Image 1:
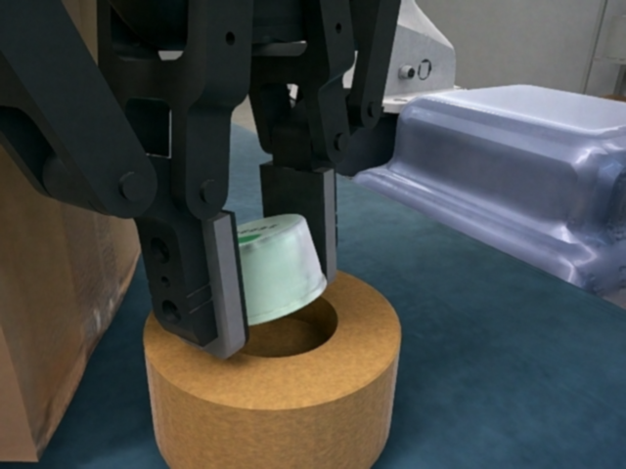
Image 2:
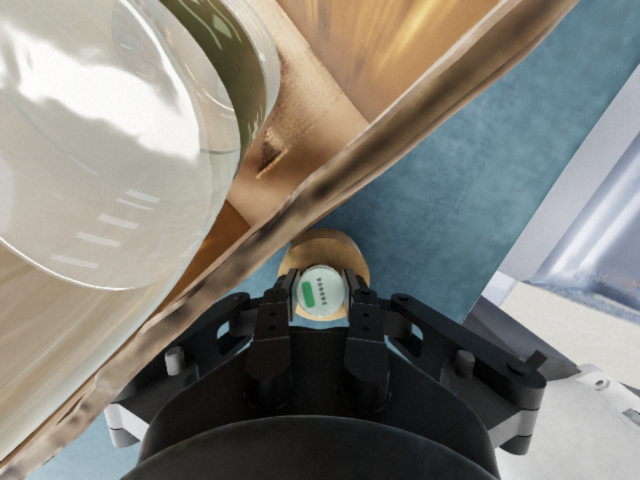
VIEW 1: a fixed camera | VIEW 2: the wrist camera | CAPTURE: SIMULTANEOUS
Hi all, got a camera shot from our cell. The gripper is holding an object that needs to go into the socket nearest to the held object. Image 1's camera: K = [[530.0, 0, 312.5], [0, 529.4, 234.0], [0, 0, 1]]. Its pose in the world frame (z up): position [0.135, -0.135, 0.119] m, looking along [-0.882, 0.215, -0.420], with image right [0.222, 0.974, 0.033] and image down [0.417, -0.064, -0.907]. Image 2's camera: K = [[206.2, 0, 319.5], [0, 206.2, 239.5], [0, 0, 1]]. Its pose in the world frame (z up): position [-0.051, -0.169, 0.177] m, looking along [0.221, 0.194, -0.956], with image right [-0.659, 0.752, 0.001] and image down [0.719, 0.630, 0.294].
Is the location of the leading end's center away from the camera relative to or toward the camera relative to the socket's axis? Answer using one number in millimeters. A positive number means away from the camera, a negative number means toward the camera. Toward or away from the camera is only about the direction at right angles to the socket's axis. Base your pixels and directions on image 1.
-2

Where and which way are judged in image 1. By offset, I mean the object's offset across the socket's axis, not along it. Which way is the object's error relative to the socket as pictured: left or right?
Left

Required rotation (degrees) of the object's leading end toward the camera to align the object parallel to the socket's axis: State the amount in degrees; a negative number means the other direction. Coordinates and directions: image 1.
-13

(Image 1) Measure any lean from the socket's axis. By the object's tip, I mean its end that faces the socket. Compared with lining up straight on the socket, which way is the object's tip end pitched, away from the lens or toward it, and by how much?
Toward the lens, 13°

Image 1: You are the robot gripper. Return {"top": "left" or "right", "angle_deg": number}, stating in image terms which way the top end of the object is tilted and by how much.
{"top": "left", "angle_deg": 17}

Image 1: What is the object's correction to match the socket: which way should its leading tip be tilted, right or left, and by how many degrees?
Left, 17 degrees
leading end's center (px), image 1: [268, 299]
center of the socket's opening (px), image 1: [274, 317]
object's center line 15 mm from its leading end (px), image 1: [253, 250]
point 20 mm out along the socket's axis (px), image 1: [274, 255]
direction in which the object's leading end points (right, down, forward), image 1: [0.27, 0.94, 0.22]
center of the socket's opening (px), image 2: [323, 282]
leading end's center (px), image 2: [320, 287]
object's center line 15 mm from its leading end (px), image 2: [320, 290]
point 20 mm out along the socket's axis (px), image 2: [324, 296]
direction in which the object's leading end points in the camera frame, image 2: [0.02, 0.07, 1.00]
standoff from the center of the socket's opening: 7 mm
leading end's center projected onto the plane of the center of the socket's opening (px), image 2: [320, 282]
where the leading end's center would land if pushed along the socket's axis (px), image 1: [269, 320]
